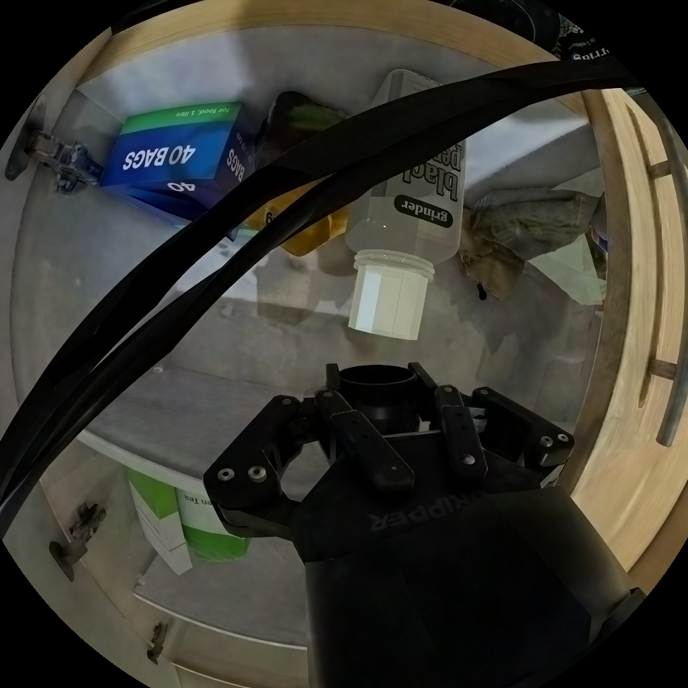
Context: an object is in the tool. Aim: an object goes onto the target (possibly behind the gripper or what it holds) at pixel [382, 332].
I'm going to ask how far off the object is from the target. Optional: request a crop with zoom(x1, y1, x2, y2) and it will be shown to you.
zoom(320, 300, 470, 450)
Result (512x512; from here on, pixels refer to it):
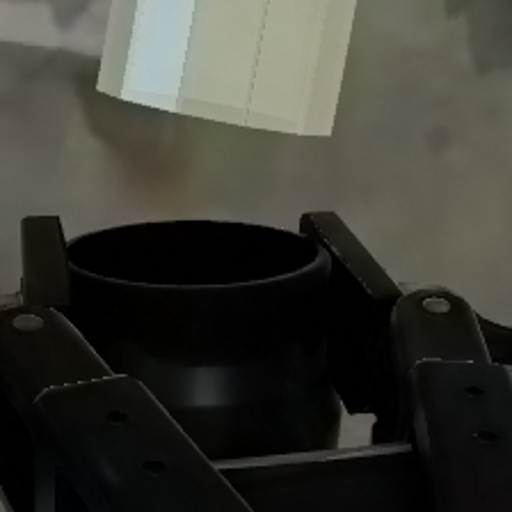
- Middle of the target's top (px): (214, 110)
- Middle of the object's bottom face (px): (191, 248)
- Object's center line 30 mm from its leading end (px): (191, 411)
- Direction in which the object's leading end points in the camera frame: [-0.03, -0.99, -0.15]
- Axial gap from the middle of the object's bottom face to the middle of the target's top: 23.0 mm
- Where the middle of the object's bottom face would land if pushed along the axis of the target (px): (218, 114)
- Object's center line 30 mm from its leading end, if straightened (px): (157, 409)
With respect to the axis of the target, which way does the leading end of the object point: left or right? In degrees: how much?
Left, 11°
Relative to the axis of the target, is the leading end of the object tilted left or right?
Left
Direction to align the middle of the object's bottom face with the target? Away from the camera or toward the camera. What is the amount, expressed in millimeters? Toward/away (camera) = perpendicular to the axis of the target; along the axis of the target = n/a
Unclear from this view: probably between 4.0 mm toward and 17.0 mm away. A closer look or another angle would help.
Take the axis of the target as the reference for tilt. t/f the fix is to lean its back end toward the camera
true
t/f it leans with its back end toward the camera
false
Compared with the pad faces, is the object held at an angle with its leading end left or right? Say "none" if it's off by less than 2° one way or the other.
none
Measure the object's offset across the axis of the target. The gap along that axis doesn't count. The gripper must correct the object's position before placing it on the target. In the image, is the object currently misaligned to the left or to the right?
To the right
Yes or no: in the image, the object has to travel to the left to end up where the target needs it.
Yes
